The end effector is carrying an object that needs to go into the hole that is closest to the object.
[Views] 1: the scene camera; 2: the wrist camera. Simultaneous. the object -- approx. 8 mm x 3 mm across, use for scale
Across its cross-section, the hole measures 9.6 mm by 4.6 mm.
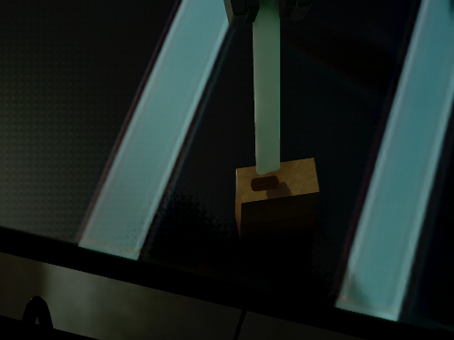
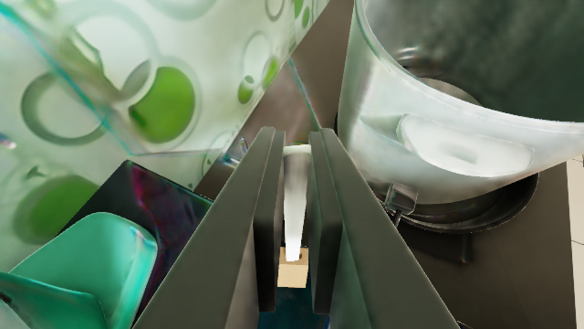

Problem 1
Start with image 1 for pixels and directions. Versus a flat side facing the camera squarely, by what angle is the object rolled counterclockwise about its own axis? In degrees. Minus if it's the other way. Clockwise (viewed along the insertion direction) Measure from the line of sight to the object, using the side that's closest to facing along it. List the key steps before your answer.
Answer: Across its leading end, its midline runs from (256, 172) to (279, 165)
Square to the camera, that would run from (255, 168) to (280, 168)
So it's rolled about 18° counterclockwise
Answer: 18

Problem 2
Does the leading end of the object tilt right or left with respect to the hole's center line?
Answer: Right

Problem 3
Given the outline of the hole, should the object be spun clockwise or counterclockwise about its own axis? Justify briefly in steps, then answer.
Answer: Across its leading end, its midline runs from (256, 172) to (279, 165)
Matched to the hole, that would run from (256, 170) to (279, 167)
So it's rolled about 9° counterclockwise
Answer: Clockwise

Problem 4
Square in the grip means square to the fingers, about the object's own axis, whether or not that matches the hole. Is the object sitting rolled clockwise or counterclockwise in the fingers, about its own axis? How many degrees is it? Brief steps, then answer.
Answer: Across its leading end, its midline runs from (256, 172) to (279, 165)
Square in the fingers, that would run from (256, 170) to (279, 166)
So it's rolled about 9° counterclockwise
Answer: Counterclockwise, 9 degrees

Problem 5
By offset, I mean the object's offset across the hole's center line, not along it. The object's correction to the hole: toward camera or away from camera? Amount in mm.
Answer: Toward camera, 4.3 mm.

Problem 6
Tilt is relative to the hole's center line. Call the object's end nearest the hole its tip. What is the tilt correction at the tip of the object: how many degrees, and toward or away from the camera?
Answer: 15° away from the camera
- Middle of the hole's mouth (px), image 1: (264, 183)
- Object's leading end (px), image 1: (268, 168)
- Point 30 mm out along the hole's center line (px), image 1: (267, 159)
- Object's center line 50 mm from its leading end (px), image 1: (266, 84)
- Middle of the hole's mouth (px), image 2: (294, 255)
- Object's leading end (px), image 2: (292, 258)
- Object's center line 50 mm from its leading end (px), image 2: (293, 230)
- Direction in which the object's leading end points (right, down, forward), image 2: [-0.01, 0.58, 0.81]
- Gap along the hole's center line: 3.3 mm
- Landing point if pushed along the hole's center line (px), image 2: (292, 261)
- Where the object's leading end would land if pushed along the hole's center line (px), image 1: (267, 171)
